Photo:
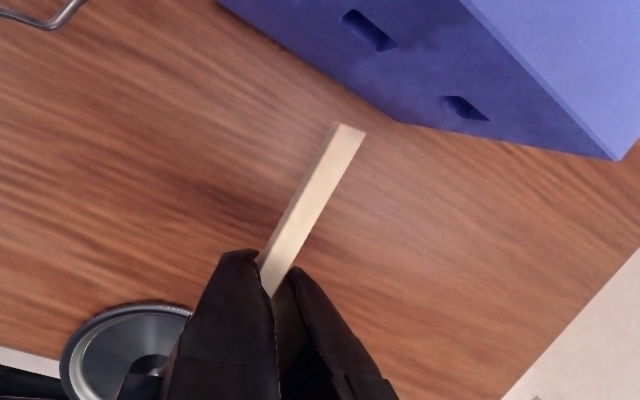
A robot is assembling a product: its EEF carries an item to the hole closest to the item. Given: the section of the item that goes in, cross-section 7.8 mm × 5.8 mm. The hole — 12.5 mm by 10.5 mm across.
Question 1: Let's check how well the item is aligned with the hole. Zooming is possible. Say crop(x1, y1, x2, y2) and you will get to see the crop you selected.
crop(200, 0, 510, 310)
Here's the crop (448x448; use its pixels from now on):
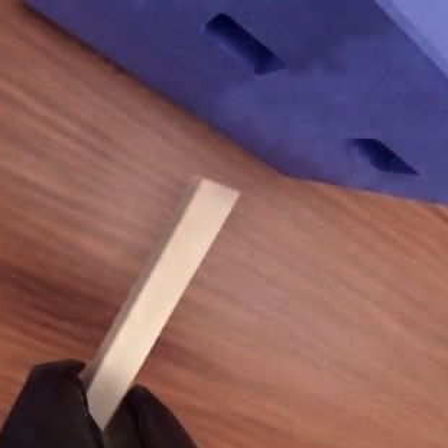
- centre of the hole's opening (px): (242, 47)
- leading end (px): (219, 180)
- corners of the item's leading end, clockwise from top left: (196, 169), (208, 170), (242, 192), (229, 189)
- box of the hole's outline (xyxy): [198, 10, 289, 76]
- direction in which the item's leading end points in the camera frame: [0.47, -0.86, -0.17]
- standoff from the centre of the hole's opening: 18.2 mm
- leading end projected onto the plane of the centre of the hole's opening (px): (274, 80)
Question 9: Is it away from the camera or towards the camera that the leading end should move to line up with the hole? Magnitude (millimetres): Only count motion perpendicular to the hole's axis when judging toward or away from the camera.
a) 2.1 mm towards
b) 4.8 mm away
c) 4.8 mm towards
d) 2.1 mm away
c
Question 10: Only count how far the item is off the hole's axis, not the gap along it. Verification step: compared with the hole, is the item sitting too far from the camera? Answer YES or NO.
YES
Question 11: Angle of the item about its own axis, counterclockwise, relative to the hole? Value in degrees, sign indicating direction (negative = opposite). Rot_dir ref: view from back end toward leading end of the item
-1
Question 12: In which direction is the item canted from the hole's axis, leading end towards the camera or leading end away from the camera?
away
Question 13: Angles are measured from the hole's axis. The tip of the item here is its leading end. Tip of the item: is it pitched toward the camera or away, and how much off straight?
Away, 2°
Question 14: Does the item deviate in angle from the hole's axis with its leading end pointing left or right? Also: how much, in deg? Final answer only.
0 degrees
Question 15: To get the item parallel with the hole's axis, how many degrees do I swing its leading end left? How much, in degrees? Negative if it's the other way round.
0
